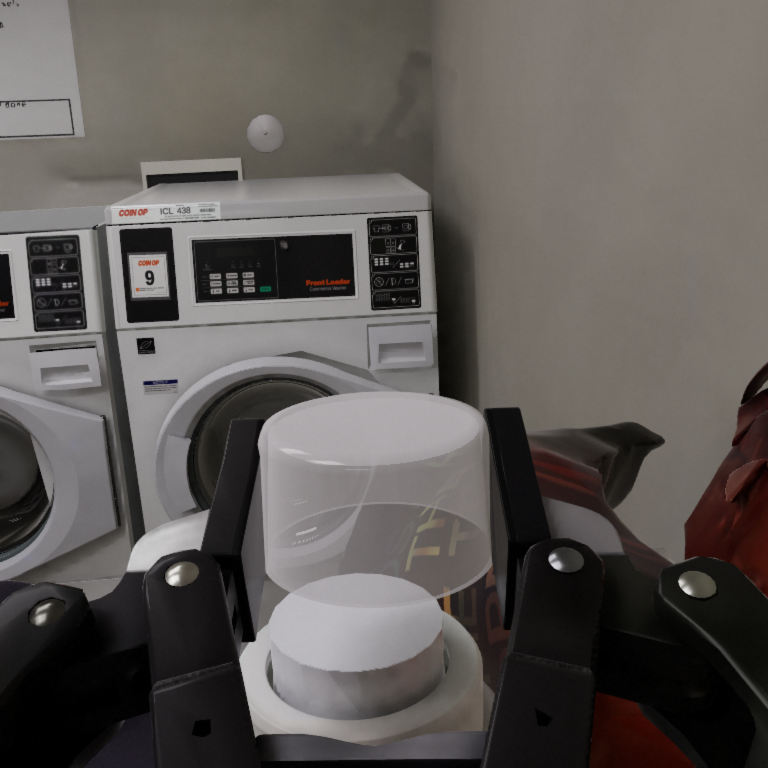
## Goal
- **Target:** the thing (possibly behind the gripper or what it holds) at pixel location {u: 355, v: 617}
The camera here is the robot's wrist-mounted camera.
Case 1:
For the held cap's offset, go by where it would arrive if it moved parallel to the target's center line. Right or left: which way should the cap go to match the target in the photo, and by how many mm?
Left, 5.7 mm

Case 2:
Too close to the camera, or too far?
Too close.

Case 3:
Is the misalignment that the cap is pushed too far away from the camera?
No

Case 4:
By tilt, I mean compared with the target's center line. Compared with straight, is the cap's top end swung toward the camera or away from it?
The top end is swung away from the camera.

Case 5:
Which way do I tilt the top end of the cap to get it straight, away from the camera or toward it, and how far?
Toward the camera, 3 degrees
